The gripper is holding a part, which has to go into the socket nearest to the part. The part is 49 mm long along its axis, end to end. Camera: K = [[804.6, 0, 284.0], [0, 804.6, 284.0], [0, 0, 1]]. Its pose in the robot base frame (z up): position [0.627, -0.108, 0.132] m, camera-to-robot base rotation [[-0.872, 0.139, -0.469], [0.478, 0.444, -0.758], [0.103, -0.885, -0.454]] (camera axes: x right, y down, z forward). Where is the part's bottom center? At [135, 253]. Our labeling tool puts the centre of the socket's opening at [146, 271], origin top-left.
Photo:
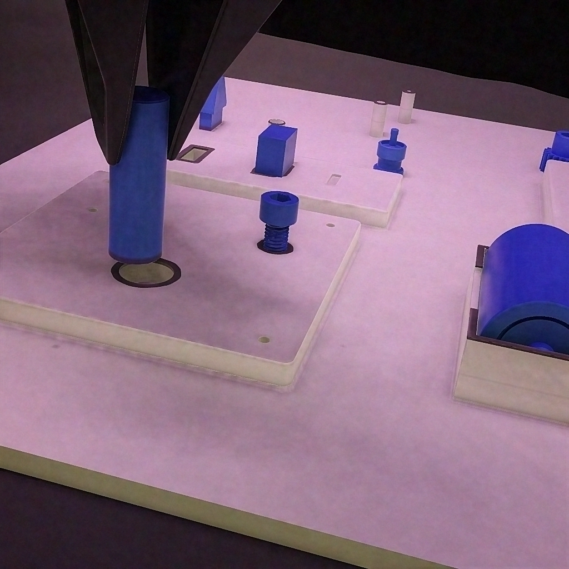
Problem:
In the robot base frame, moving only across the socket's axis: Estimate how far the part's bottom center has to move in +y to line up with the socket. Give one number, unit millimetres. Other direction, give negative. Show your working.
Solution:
Move right ≈ 3.5 mm, along [-0.94, 0.35, 0.00]
Move away from the camera ≈ 4.6 mm, along [-0.35, -0.94, 0.00]
y: 3.5 × 0.35 + 4.6 × -0.94 = -3.1 mm
Final answer: -3.1
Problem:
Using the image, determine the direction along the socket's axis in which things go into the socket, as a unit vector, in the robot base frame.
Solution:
[0.00, 0.00, -1.00]
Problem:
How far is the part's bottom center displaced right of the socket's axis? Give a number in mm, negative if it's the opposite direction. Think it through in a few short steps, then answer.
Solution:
Bottom at [135, 253], socket at [146, 271]
Gap along the axis ≈ 8.4 mm
Pushed straight in, it lands at [134, 277]
Its miss has a component of 11.5 px left
Scale that way ≈ 3.26 px/mm
Offset = 11.5 / 3.26 = 3.5 mm
Final answer: -3.5
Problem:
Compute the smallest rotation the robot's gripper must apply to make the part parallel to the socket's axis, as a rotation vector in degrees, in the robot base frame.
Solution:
[1, 0, 0]
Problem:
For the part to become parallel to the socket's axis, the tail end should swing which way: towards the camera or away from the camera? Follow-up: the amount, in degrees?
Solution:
away, 1 degree
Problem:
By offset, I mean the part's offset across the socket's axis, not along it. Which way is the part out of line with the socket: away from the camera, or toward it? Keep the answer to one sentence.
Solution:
It is out of line toward the camera.
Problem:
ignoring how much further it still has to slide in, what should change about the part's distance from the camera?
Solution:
make it farther
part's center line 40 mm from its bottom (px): [139, 126]
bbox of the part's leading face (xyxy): [108, 241, 162, 265]
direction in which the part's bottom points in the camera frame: [-0.12, 0.87, 0.47]
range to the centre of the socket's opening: 25.7 cm
